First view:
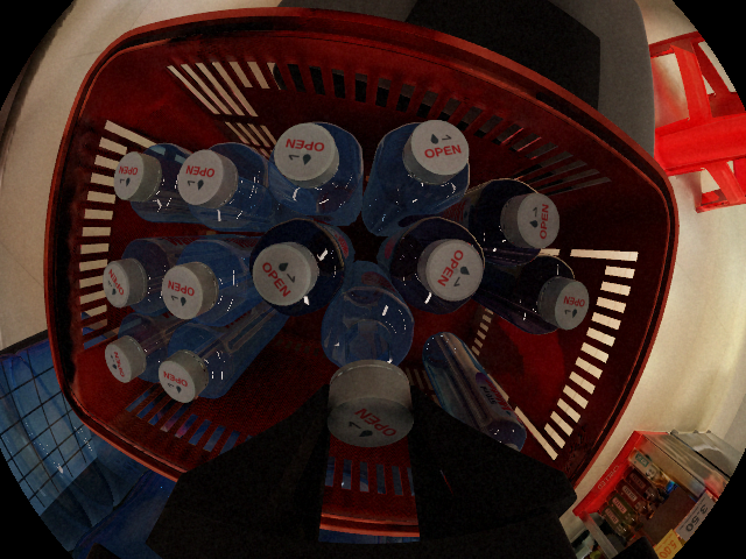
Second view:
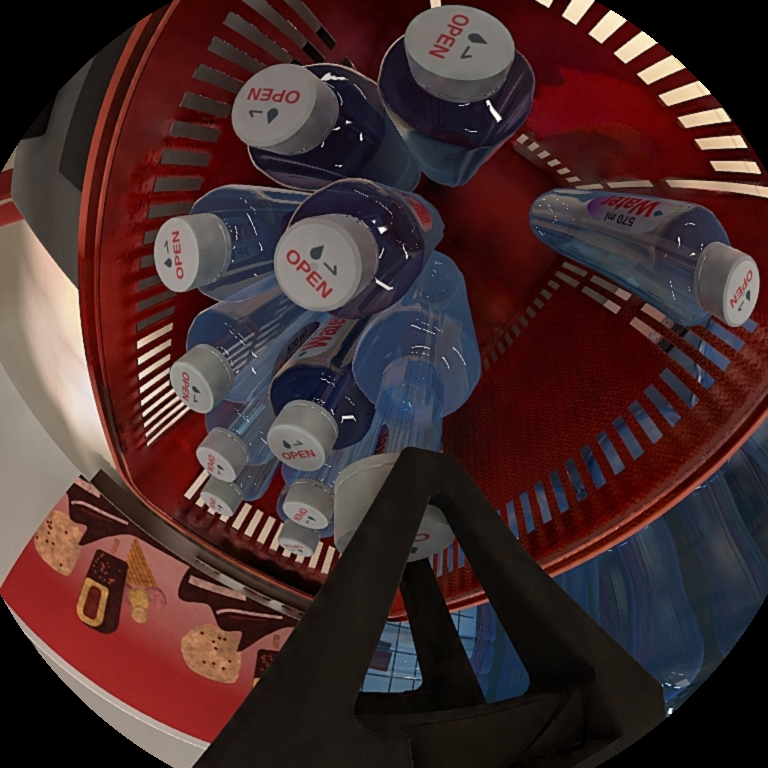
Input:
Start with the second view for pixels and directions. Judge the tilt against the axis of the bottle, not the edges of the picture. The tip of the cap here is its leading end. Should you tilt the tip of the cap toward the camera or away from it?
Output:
away

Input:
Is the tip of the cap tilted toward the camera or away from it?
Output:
toward

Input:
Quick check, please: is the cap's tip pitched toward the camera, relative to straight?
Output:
Yes

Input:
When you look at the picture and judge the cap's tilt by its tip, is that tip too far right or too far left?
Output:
The tip is too far left.

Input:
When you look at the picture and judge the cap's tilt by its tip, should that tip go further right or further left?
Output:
The tip should go further right.
